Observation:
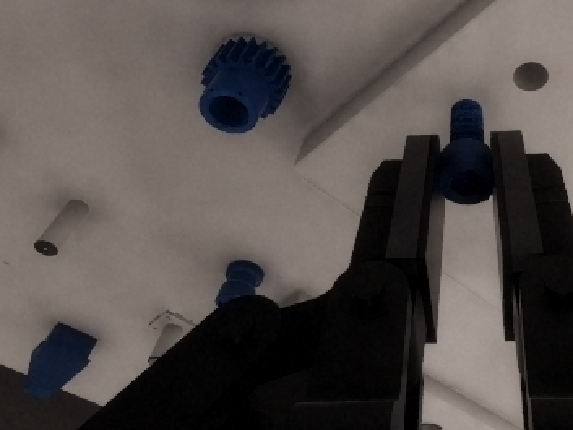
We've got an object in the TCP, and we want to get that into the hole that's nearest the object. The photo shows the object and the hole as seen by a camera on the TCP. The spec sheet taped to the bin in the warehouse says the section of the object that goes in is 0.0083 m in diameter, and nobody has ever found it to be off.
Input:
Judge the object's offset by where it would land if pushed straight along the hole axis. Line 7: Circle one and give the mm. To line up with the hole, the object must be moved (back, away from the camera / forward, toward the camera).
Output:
Forward, toward the camera, 5.5 mm
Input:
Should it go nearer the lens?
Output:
Yes
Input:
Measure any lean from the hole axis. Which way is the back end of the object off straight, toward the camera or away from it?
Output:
Toward the camera, by 4°.
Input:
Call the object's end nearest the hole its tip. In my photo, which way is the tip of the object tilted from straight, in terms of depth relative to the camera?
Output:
Away from the camera
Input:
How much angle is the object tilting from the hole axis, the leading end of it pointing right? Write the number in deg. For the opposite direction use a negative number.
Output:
-1
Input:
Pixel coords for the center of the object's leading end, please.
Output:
(466, 111)
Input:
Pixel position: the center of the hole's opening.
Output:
(530, 77)
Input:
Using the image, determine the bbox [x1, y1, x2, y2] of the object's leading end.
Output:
[450, 97, 482, 124]
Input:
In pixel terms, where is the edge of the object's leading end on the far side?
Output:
(467, 124)
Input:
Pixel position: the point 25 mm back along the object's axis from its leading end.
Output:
(465, 173)
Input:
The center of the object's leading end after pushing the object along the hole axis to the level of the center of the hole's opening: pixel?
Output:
(467, 97)
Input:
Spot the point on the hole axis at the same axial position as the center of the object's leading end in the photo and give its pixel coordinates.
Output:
(532, 91)
